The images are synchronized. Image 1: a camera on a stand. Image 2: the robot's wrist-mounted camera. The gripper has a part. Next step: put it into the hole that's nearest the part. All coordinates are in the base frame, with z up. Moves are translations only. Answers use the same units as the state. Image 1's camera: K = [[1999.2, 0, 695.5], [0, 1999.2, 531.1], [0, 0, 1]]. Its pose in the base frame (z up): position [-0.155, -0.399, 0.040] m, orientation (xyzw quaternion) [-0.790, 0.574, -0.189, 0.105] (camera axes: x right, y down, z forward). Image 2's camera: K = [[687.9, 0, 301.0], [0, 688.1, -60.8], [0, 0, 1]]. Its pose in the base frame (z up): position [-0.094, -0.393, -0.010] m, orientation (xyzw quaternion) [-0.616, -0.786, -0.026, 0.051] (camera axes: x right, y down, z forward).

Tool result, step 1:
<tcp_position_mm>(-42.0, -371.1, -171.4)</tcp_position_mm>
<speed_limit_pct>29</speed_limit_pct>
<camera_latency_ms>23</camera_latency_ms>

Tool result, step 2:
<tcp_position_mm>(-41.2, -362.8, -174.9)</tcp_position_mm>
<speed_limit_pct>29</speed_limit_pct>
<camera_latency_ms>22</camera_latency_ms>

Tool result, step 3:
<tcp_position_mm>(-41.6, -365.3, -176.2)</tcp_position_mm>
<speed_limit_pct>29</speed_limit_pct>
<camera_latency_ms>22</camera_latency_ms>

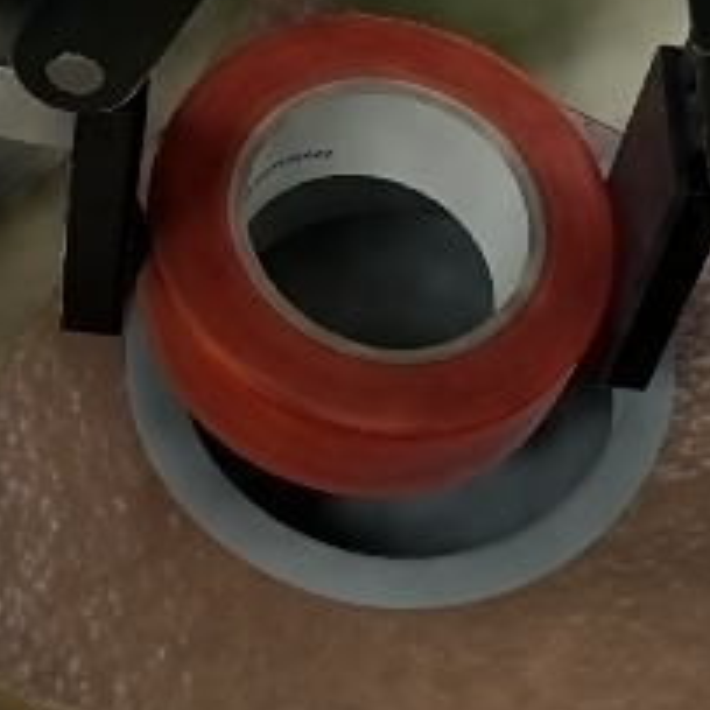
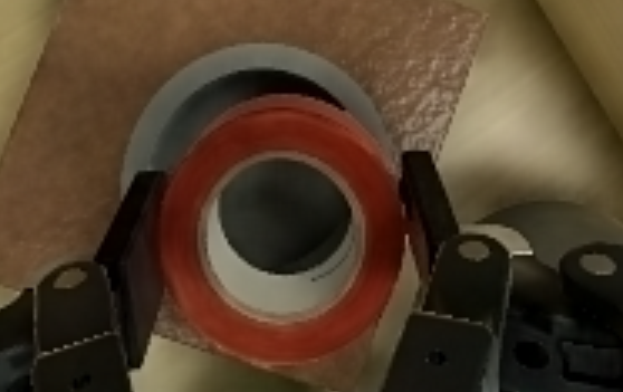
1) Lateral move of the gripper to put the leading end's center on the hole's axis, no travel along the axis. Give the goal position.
(-45.1, -372.2, -176.2)
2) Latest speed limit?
29%
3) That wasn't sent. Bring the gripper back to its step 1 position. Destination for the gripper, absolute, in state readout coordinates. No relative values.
(-42.0, -371.1, -171.4)
